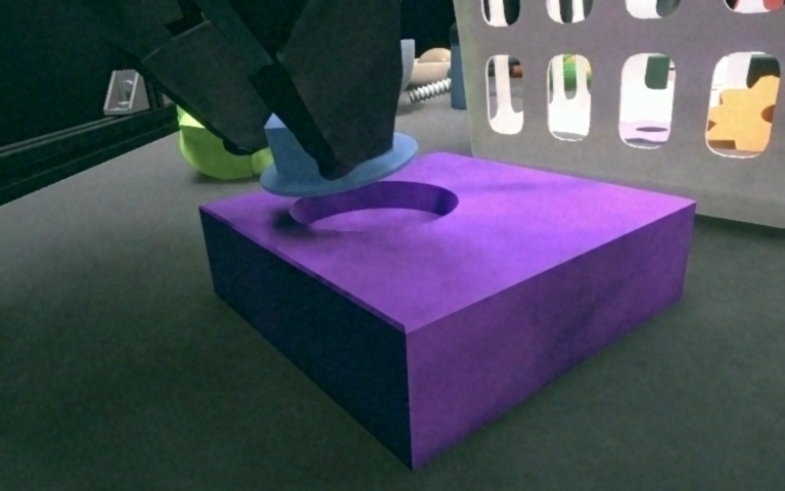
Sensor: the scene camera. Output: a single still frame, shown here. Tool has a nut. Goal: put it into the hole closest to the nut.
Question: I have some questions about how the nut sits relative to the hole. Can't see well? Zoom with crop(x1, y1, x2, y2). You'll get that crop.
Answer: crop(40, 0, 480, 440)
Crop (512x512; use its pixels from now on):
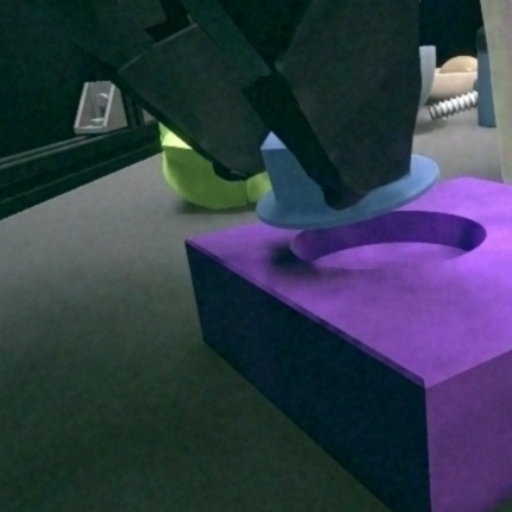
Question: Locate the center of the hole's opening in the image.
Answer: (388, 235)
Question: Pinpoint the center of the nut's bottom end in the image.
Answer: (348, 192)
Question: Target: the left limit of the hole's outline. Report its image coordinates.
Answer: (290, 243)
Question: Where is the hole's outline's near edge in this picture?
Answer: (394, 268)
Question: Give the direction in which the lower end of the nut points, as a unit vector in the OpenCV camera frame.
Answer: [0.19, 0.87, 0.46]
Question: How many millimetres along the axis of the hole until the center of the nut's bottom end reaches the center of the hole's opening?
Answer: 10.5 mm
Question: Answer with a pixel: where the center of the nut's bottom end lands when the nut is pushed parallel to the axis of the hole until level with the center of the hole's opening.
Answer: (353, 247)
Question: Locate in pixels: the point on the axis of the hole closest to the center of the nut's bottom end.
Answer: (385, 183)
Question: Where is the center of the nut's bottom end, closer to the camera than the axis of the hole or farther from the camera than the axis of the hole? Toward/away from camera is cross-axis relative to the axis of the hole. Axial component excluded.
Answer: Closer
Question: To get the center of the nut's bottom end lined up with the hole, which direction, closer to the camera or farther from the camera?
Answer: Farther
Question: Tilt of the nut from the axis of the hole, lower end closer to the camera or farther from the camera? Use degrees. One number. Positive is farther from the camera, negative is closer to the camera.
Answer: 6
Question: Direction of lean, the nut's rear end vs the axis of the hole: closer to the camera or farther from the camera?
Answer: Closer
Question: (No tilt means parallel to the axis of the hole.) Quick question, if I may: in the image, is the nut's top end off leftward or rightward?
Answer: It is off 8° leftward.
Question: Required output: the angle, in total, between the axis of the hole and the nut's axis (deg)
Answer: 10
